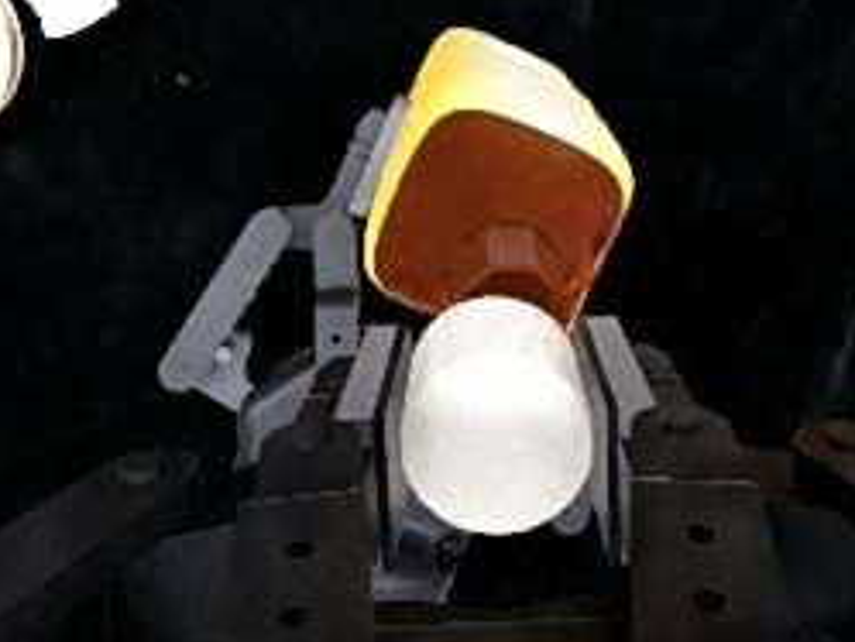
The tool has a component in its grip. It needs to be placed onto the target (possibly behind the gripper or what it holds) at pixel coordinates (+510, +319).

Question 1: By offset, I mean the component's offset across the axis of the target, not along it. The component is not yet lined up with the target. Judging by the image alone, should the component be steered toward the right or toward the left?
Toward the right
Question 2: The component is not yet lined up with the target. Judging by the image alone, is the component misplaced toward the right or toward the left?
Toward the left
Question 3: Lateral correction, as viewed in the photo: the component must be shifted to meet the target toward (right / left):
Right
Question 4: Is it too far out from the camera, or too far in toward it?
Too far out from the camera, 3.8 mm.
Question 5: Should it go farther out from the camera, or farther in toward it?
Farther in toward the camera, 3.8 mm.
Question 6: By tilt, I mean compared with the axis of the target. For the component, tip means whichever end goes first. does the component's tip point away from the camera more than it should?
yes
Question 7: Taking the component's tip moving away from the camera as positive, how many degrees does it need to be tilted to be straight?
-4°
